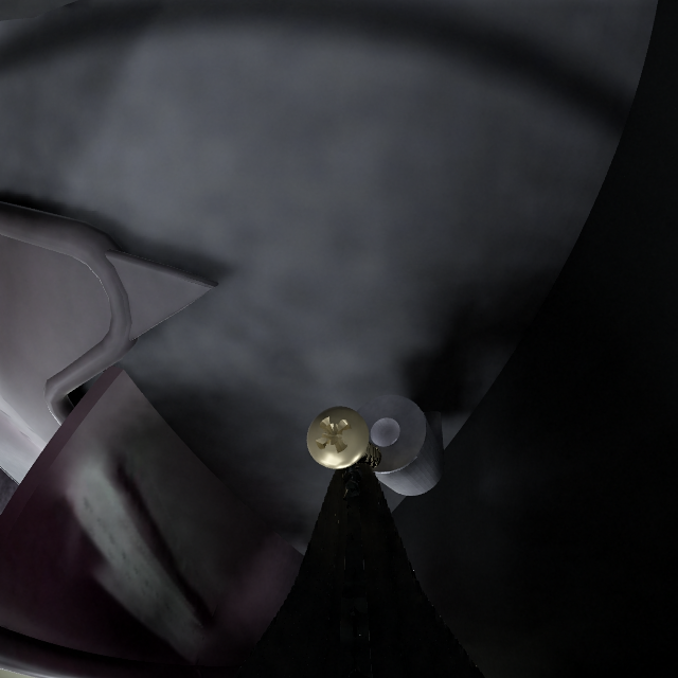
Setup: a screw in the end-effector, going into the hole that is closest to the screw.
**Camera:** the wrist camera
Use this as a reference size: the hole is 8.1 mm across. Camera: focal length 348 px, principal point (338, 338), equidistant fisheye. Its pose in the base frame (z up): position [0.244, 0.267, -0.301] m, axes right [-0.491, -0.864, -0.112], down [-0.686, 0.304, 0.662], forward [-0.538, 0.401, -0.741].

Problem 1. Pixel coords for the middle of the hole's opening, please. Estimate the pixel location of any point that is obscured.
(385, 432)
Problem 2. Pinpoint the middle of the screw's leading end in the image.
(370, 457)
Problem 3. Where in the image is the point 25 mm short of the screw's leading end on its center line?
(337, 437)
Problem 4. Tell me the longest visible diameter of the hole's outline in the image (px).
31 px
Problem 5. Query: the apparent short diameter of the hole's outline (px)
27 px
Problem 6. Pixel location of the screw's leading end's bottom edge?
(371, 468)
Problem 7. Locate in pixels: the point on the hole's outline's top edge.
(384, 418)
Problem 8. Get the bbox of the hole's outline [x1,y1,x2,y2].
[370, 418, 399, 446]
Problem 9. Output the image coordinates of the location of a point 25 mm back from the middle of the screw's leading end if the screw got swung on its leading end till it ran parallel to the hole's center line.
(328, 421)
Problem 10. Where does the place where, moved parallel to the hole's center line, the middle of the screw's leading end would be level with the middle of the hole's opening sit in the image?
(372, 459)
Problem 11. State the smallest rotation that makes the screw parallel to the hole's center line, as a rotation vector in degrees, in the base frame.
[0, 8, 4]
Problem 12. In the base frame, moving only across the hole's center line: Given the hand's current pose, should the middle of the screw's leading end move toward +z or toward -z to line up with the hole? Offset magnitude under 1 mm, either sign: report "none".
-z
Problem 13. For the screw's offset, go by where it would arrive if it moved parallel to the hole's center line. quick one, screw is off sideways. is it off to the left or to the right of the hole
to the left
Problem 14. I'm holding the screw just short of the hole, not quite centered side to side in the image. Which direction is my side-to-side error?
Leftward.
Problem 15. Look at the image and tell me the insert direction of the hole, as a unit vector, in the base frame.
[-0.97, 0.12, -0.22]
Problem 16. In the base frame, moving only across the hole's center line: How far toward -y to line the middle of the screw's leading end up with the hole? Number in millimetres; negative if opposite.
3.6
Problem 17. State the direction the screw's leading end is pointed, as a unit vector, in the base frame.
[-0.92, 0.19, -0.35]
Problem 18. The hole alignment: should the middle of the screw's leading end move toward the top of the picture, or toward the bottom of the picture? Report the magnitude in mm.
up, 7.1 mm
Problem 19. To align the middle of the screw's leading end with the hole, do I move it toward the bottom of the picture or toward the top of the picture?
up
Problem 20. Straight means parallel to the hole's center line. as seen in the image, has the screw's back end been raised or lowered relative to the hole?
it's been lowered.
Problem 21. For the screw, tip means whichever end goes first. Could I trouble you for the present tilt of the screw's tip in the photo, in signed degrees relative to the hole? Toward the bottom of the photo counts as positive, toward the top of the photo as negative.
-8°
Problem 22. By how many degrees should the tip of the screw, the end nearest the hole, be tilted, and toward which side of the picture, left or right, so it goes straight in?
4° to the right
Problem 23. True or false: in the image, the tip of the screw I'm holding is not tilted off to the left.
False
